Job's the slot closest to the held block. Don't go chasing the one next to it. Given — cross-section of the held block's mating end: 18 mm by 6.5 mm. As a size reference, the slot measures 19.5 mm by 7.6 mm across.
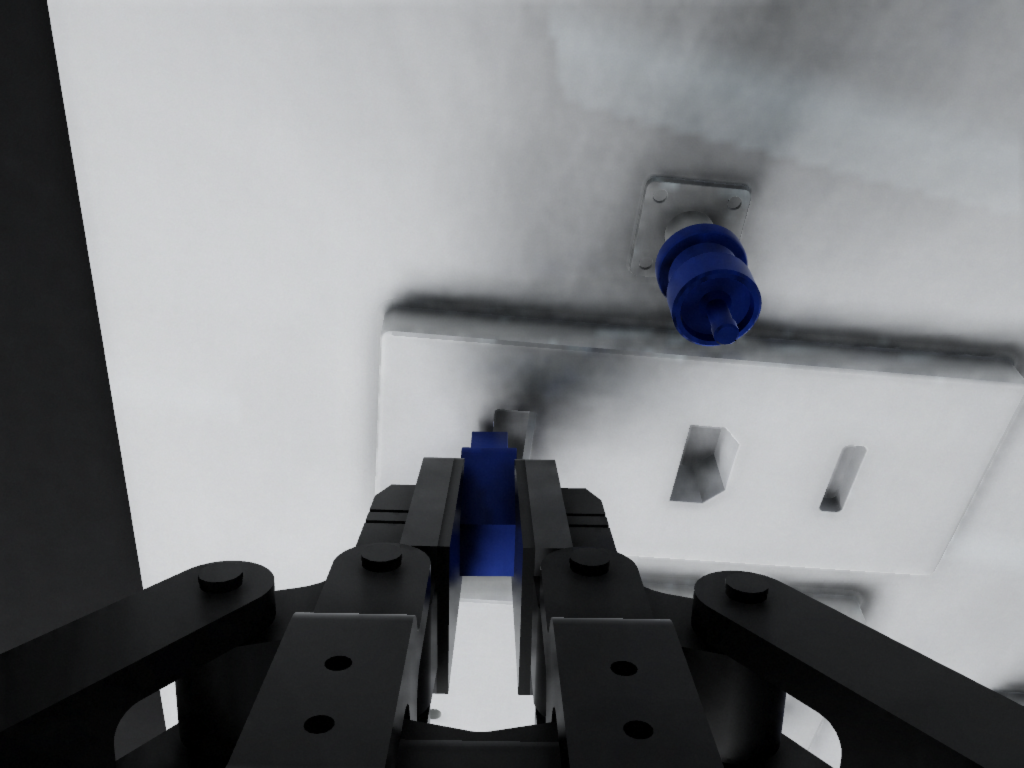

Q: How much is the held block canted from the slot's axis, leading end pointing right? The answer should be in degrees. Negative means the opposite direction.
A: 0

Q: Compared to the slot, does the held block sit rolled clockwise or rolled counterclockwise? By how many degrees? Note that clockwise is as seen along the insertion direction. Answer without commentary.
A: Counterclockwise, 5°

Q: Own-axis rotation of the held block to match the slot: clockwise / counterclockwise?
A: Clockwise

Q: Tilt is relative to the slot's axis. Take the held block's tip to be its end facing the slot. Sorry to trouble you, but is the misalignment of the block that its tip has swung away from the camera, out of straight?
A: Yes

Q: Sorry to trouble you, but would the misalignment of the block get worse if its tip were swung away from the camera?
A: Yes

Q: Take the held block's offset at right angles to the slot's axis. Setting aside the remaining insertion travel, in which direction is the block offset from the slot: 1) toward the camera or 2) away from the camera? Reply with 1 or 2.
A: 2

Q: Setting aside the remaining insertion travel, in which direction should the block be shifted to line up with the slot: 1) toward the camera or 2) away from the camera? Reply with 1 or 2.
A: 1

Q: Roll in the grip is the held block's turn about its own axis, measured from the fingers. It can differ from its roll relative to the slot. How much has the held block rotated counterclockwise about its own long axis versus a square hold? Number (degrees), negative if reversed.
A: 1
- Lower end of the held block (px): (489, 476)
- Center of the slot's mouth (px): (510, 452)
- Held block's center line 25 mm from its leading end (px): (487, 547)
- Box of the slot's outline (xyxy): [485, 409, 536, 493]
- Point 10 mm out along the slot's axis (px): (511, 488)
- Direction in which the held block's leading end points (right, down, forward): [-0.01, -0.36, 0.93]
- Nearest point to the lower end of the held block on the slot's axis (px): (510, 466)
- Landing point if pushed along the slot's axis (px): (489, 462)
